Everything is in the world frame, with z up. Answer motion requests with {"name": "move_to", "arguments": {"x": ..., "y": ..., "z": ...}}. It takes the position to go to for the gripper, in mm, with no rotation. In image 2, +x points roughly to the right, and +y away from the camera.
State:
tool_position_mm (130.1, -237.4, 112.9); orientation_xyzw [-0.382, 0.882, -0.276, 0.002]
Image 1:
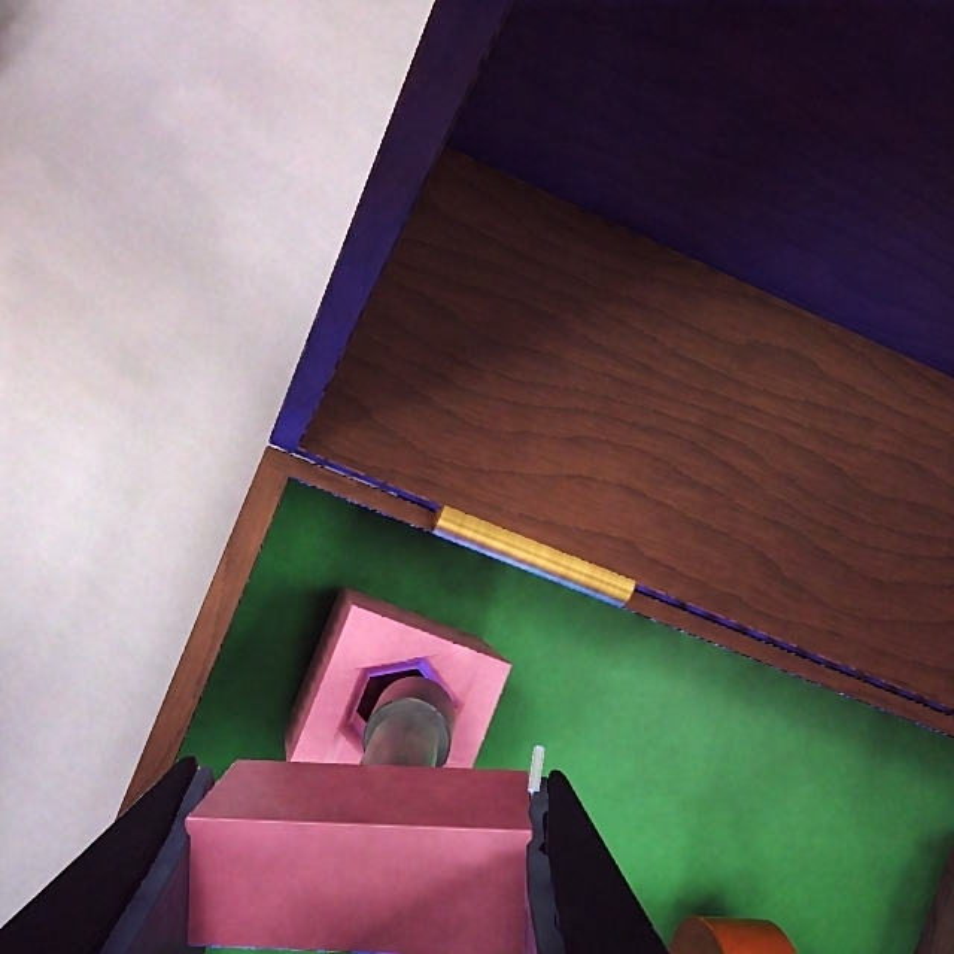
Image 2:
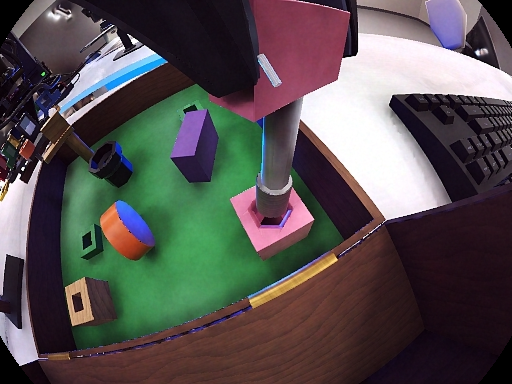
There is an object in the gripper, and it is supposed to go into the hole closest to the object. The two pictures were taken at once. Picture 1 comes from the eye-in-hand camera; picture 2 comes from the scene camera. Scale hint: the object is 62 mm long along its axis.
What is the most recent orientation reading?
[-0.382, 0.882, -0.276, 0.002]

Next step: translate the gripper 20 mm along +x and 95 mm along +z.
{"name": "move_to", "arguments": {"x": 150.1, "y": -237.4, "z": 207.9}}

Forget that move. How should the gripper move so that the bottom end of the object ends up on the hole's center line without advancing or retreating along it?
{"name": "move_to", "arguments": {"x": 129.3, "y": -235.2, "z": 112.9}}
